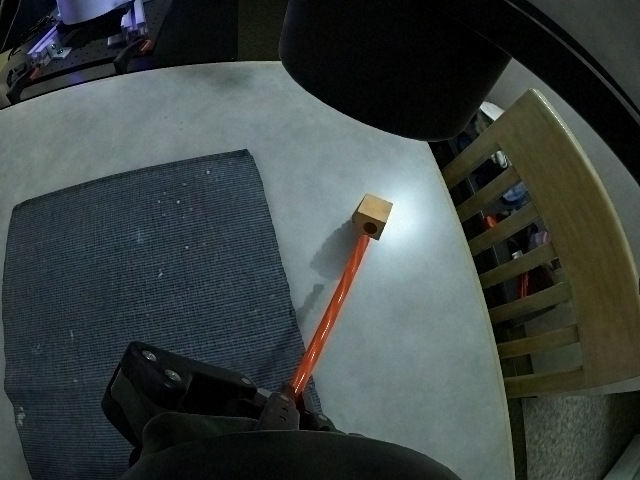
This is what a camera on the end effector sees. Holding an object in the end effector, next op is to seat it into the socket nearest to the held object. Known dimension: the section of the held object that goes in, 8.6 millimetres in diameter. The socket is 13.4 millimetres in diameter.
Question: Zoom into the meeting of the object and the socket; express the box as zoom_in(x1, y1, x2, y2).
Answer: zoom_in(340, 190, 440, 290)
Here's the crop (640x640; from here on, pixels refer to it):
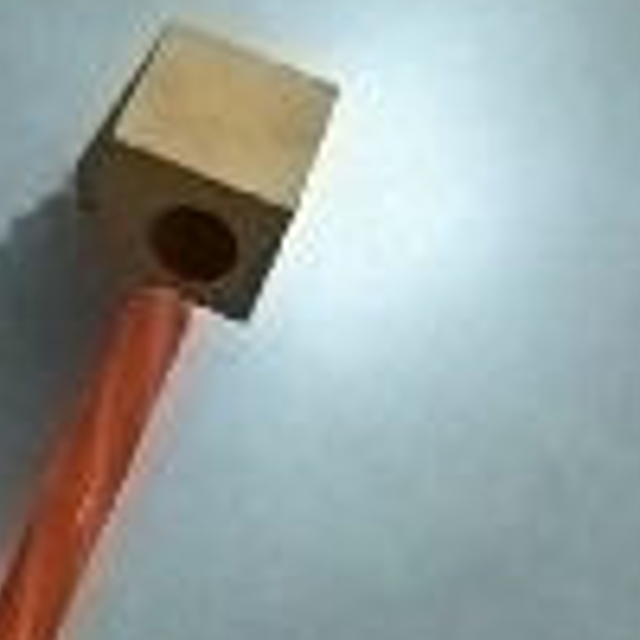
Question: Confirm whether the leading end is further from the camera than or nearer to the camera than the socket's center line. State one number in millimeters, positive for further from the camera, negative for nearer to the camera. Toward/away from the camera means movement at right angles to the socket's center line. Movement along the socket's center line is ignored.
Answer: 2.2
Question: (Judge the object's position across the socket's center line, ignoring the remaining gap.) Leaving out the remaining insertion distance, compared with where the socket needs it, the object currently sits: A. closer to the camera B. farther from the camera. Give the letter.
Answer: B
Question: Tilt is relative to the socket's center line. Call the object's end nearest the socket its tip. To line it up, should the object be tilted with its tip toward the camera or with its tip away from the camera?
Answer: Tilt it 2° with its tip toward the camera.
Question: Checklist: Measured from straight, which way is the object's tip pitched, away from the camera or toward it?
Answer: The tip is pitched 2° away from the camera.
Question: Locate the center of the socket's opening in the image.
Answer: x=193, y=244
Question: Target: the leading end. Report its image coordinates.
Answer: x=161, y=310
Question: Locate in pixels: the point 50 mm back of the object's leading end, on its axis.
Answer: x=49, y=566
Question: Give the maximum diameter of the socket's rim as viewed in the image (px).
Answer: 94 px
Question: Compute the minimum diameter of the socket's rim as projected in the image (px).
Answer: 71 px
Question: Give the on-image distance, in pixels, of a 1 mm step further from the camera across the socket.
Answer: 5.3
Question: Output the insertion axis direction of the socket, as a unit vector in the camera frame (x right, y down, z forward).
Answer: [0.38, -0.63, 0.67]
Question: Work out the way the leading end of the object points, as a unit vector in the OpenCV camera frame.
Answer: [0.37, -0.61, 0.70]
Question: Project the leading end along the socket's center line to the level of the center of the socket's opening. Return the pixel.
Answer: x=186, y=253
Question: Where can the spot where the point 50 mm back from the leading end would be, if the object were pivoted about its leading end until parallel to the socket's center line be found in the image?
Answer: x=43, y=573
